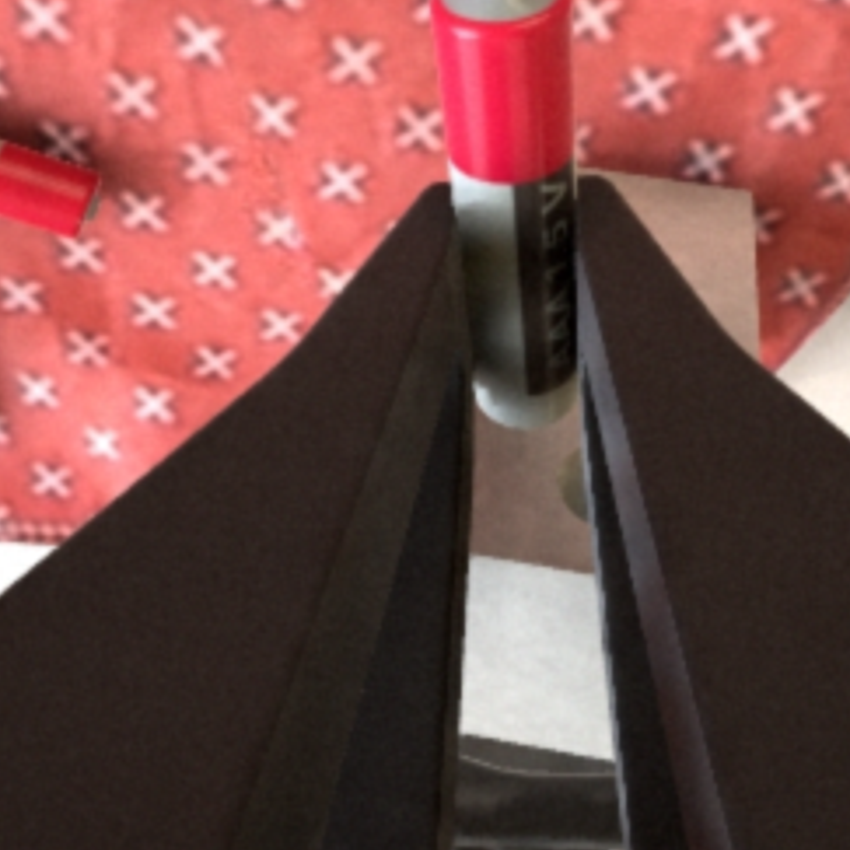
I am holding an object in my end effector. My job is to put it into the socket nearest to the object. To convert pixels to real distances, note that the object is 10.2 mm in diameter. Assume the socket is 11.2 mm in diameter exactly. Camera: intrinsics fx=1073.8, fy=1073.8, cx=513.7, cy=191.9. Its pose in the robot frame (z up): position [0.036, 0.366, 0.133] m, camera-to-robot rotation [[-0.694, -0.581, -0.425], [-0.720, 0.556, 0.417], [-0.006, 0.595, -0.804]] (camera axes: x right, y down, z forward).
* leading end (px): [528, 390]
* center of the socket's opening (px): [612, 484]
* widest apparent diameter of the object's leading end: 106 px
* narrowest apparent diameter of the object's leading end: 81 px
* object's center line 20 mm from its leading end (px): [517, 235]
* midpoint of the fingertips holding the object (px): [520, 234]
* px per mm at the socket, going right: 9.8
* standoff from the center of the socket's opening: 12.1 mm
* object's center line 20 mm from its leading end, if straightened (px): [546, 229]
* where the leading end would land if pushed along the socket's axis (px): [519, 471]
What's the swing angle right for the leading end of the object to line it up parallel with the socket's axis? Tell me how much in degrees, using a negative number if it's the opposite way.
-7
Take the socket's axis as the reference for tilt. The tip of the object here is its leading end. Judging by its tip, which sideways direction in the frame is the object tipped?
Right
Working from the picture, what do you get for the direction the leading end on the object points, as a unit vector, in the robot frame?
[-0.76, 0.65, -0.04]
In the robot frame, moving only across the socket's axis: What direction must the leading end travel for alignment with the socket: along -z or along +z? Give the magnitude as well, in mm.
+z, 1.1 mm
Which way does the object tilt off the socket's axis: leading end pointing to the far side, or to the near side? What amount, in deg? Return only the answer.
far side, 4°
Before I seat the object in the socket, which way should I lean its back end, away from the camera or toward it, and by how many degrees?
Away from the camera, by 4 degrees.
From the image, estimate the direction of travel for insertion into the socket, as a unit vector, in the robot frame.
[-0.67, 0.74, 0.00]
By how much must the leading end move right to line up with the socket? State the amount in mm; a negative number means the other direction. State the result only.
9.6
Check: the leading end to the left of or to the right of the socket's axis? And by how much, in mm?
left, 9.6 mm
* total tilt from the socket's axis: 8°
